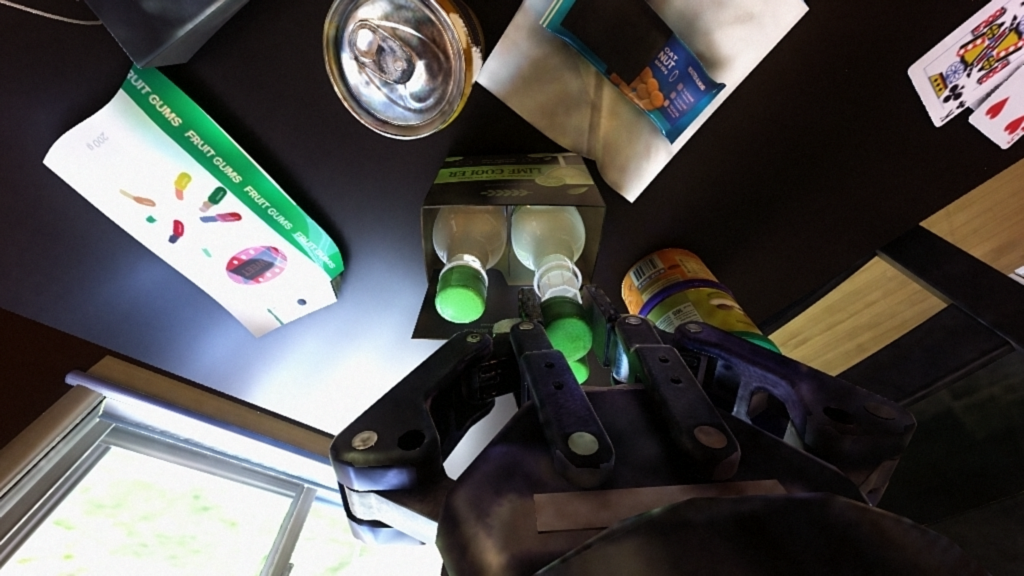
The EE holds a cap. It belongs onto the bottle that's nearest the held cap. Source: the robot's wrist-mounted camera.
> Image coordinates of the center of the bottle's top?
(561, 301)

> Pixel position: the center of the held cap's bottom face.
(558, 320)

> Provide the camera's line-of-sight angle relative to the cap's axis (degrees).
30.0

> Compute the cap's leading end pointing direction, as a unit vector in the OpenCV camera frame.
[-0.06, -0.39, 0.92]

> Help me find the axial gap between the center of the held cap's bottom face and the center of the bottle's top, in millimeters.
17

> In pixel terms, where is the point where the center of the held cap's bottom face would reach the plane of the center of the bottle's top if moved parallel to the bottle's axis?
(554, 298)

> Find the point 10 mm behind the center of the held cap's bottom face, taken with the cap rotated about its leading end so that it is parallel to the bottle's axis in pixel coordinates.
(561, 334)

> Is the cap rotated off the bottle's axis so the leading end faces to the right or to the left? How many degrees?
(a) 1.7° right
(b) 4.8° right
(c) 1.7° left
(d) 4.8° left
d

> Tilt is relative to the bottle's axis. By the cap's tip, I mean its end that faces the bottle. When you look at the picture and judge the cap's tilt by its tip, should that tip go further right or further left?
The tip should go further right.

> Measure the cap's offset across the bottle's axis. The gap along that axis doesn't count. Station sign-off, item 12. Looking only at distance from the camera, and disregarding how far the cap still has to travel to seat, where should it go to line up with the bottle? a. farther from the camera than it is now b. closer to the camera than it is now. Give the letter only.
a

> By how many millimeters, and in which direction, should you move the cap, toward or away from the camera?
3 mm away from the camera

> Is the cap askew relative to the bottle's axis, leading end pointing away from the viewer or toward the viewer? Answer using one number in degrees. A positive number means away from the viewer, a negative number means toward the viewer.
11.7
